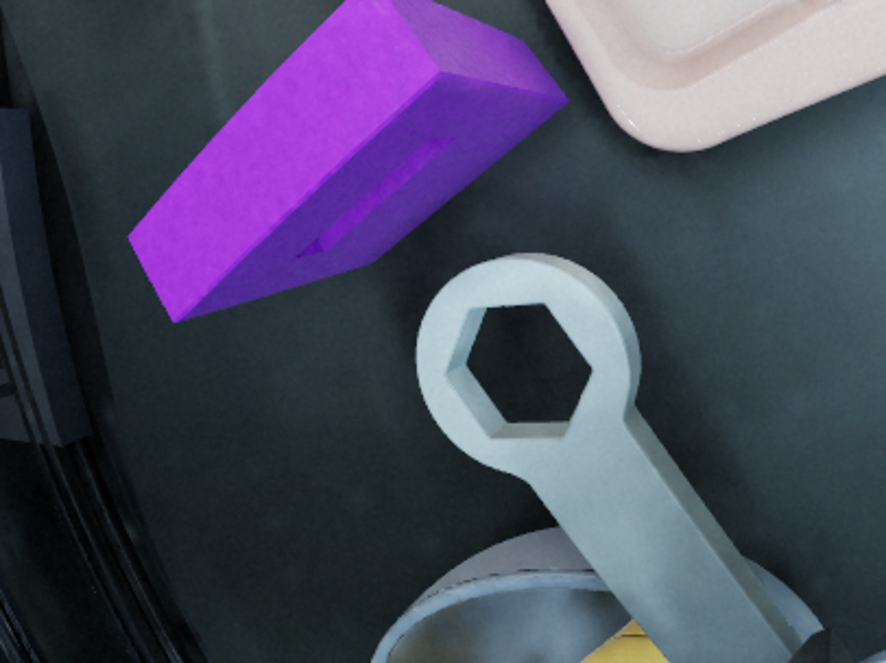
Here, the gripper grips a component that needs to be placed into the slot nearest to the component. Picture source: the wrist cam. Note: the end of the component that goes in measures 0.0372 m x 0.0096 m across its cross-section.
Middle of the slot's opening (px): (372, 199)
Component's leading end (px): (463, 274)
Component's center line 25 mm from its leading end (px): (544, 391)
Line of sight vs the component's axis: 81.6 deg
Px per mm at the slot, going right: 5.0
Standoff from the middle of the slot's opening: 24 mm
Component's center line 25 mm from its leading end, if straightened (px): (547, 388)
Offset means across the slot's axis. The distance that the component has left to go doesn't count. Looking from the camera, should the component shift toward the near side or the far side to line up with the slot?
Far side
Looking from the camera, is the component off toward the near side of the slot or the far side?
Near side
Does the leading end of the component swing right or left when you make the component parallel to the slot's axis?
Left
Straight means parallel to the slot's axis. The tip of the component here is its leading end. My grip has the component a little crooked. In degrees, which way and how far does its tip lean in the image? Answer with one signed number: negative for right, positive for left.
-1.7°
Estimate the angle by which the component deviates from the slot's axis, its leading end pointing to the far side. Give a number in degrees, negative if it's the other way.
3.6
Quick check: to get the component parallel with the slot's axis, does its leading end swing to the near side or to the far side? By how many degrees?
3.6 deg to the near side
